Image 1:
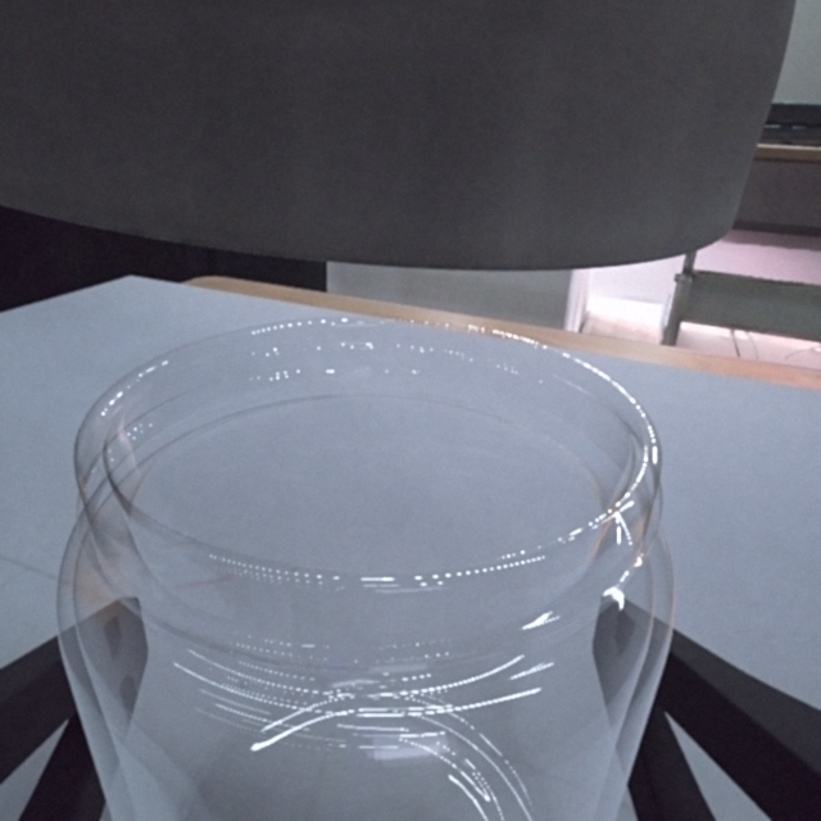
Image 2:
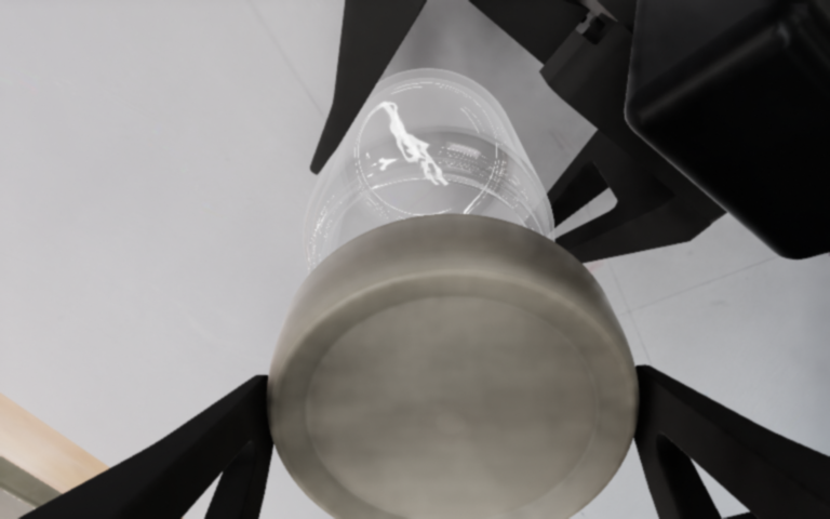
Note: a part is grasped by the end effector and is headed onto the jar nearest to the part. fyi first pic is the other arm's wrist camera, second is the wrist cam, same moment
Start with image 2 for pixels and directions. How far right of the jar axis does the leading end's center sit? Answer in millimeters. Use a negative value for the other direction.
4.3
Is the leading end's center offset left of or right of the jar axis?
right
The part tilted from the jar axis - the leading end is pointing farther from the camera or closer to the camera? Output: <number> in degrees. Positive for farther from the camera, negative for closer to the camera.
9
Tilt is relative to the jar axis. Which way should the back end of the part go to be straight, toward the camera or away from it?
Away from the camera, by 9°.
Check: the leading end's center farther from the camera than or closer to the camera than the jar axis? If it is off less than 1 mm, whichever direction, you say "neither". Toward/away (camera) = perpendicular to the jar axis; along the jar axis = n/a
farther
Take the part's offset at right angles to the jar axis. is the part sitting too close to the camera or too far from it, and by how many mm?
too far from the camera, 3.3 mm
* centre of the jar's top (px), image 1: (377, 396)
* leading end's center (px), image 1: (332, 130)
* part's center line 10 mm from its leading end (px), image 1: (339, 24)
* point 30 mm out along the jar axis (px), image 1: (380, 155)
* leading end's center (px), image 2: (447, 373)
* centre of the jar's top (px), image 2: (428, 286)
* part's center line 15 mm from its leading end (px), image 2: (450, 415)
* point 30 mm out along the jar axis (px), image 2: (429, 357)
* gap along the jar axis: 32.3 mm
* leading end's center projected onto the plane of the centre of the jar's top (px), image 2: (443, 294)
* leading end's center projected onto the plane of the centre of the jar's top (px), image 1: (336, 396)
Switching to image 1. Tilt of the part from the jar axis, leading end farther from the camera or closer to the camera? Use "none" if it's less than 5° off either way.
farther
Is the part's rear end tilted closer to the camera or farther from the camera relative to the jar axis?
closer
